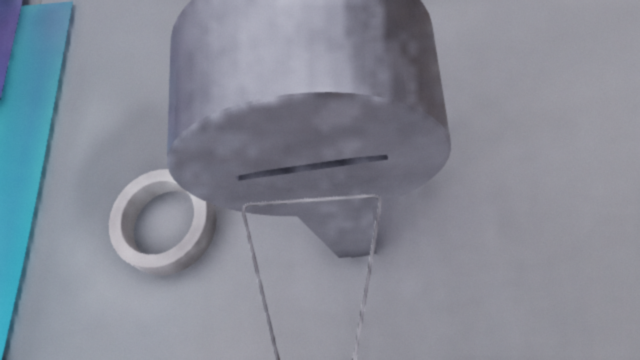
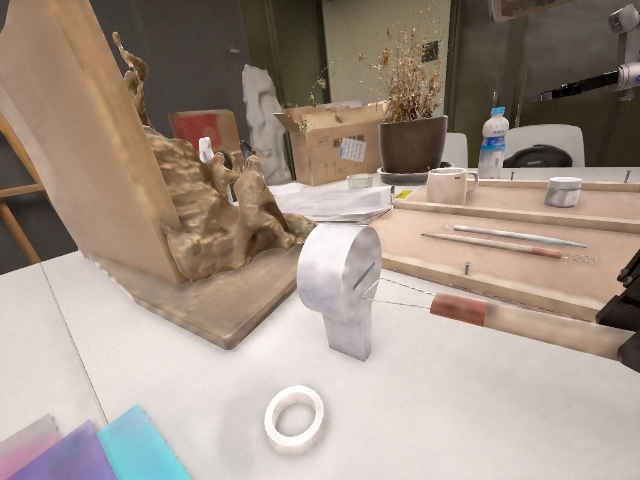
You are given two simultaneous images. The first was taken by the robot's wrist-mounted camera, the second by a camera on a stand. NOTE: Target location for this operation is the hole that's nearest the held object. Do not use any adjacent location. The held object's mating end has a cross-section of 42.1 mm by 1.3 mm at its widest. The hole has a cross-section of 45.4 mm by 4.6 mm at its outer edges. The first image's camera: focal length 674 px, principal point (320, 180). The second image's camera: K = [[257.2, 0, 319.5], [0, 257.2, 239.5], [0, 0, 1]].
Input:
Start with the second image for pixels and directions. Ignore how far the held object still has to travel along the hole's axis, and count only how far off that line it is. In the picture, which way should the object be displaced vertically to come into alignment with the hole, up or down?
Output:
Up
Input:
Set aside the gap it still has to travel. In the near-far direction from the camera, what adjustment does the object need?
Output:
Move it nearer the camera.
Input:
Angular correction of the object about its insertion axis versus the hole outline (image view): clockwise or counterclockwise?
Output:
counterclockwise
